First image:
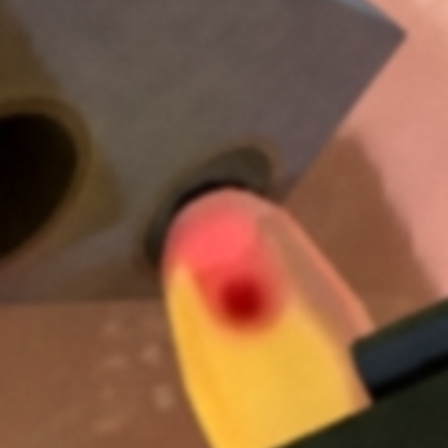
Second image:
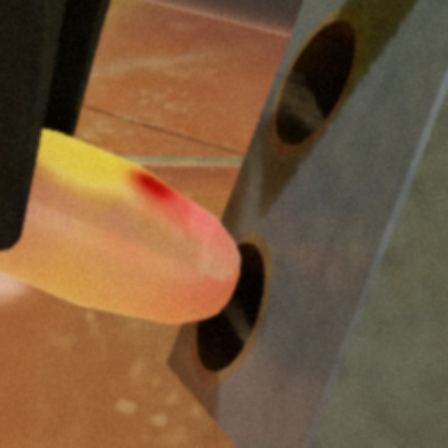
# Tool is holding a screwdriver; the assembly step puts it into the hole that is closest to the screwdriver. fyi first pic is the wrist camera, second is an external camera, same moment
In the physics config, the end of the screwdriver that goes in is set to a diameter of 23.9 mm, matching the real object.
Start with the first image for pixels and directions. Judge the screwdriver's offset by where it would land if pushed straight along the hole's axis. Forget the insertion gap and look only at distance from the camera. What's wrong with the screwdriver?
Too close to the camera.
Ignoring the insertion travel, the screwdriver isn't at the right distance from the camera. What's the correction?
Move it farther from the camera.
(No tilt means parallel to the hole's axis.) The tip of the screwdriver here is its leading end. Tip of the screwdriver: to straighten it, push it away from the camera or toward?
Away
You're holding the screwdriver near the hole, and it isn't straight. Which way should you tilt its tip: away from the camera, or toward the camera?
away
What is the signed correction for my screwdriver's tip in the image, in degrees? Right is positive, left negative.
-16.4°
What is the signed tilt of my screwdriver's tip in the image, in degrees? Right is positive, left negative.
16.4°
